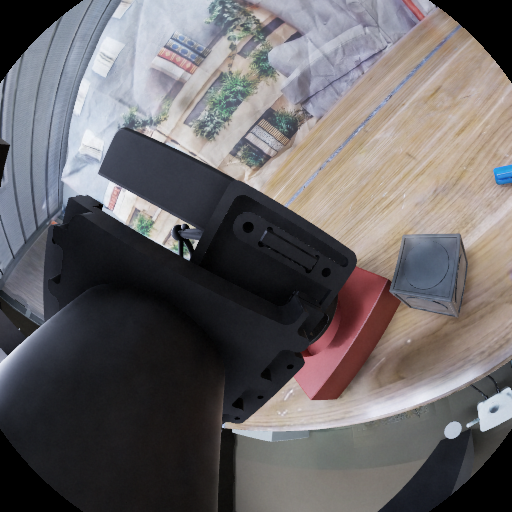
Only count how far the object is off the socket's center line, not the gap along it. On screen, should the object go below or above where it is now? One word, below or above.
below

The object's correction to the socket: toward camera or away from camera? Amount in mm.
Away from camera, 22.8 mm.

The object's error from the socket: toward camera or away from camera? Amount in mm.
Toward camera, 22.8 mm.

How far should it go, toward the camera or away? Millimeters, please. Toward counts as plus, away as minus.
-22.8 mm

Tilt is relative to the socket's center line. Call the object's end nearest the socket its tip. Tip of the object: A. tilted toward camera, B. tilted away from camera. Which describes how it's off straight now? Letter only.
A

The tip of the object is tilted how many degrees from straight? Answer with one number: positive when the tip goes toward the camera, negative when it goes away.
+5.7°

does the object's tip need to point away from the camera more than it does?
yes
